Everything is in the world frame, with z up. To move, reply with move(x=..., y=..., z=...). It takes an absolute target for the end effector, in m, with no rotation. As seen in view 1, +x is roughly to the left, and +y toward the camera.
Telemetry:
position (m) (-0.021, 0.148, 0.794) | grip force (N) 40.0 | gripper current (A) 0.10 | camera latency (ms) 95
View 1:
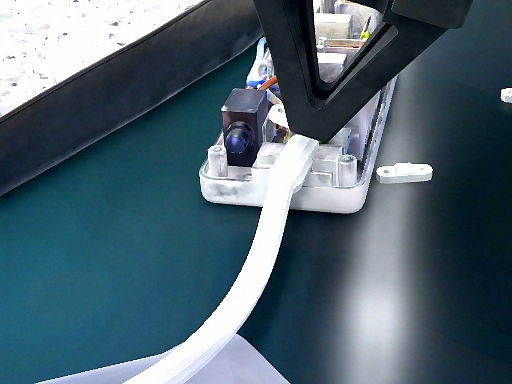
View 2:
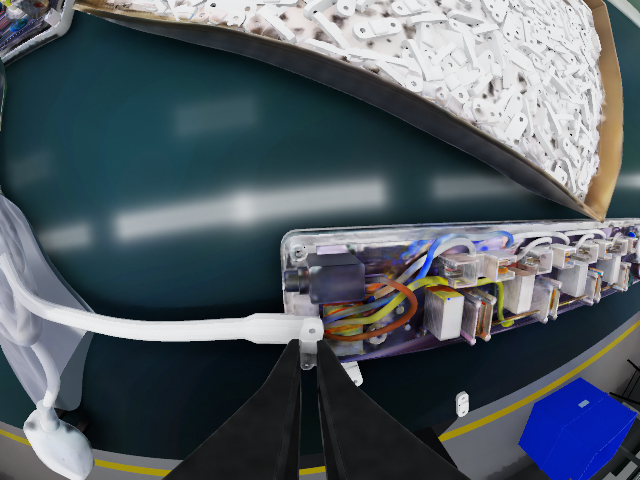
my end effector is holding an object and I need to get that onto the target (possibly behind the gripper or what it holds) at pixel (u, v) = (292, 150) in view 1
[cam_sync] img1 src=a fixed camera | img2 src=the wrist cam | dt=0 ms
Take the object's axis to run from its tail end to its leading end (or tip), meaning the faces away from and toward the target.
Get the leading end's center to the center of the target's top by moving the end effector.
move(x=-0.019, y=0.157, z=0.789)

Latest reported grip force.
40.0 N
